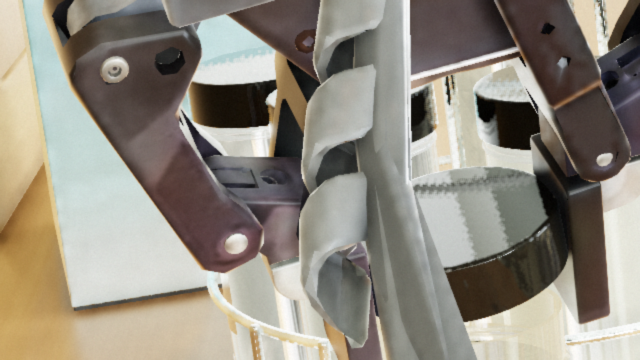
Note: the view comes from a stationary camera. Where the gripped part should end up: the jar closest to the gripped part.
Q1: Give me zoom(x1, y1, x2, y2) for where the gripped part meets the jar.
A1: zoom(260, 40, 580, 360)
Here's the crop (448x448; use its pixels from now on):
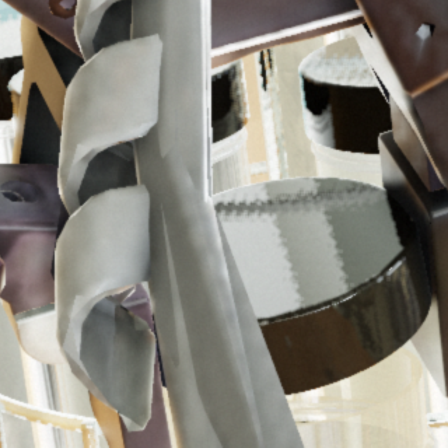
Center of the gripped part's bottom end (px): (281, 320)
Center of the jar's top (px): (289, 378)
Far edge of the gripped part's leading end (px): (272, 252)
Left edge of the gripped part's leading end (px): (133, 349)
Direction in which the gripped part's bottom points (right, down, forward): [0.22, 0.88, 0.43]
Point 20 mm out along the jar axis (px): (277, 251)
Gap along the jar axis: 9.1 mm
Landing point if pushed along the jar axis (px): (287, 378)
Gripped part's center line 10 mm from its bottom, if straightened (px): (275, 256)
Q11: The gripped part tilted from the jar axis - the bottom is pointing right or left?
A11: Right
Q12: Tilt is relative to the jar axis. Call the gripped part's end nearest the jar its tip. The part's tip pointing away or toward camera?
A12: away
